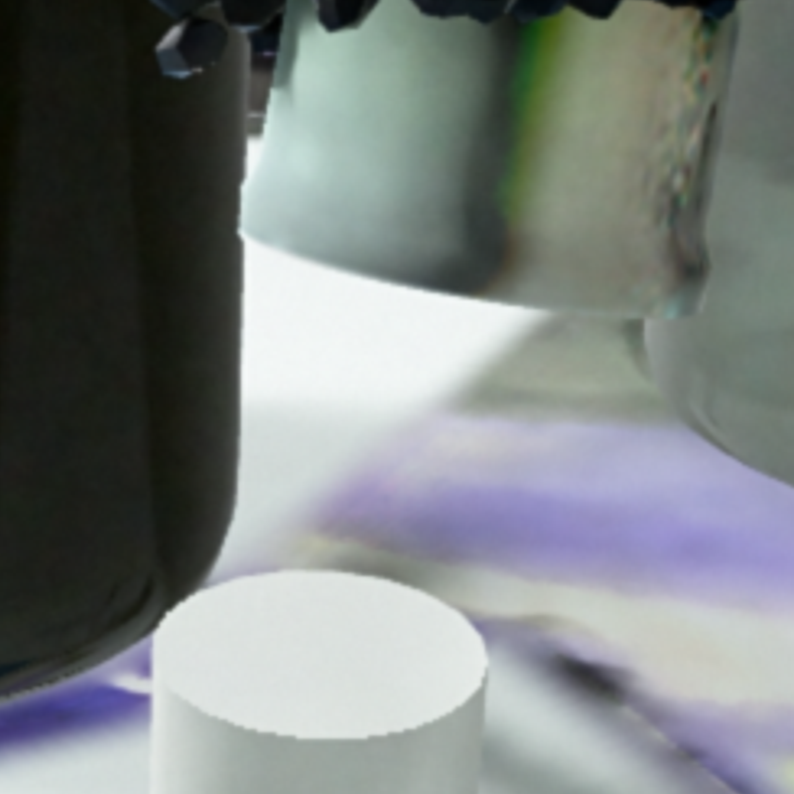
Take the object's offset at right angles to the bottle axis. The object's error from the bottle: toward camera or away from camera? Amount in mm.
Away from camera, 3 mm.
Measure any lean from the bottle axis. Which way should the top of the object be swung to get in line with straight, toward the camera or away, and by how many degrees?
Toward the camera, 14°
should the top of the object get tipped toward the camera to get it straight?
yes
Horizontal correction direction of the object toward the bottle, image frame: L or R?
L
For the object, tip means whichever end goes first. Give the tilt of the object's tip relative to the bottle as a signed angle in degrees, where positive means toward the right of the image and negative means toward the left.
-6°
